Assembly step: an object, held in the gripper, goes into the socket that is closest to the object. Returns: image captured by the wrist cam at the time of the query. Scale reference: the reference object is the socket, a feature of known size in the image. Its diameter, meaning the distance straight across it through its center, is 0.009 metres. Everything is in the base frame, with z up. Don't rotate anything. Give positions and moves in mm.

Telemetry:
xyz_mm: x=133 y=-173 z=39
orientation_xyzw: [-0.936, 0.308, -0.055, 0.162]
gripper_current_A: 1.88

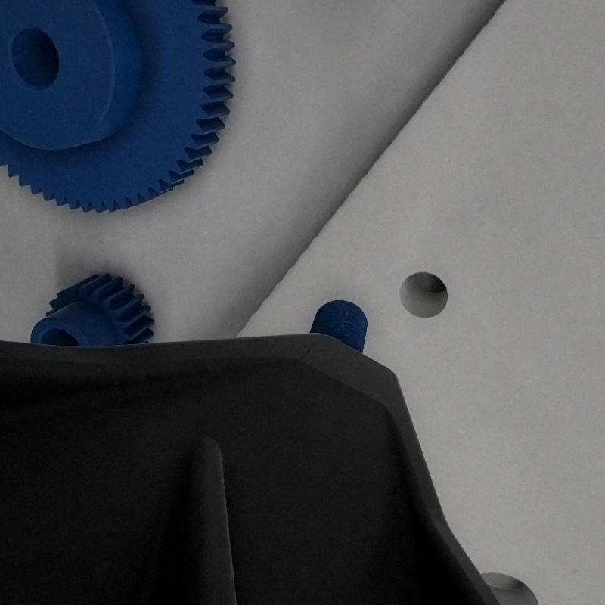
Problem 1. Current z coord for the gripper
39 mm
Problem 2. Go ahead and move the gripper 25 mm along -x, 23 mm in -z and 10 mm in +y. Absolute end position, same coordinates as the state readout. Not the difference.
x=108 y=-163 z=16
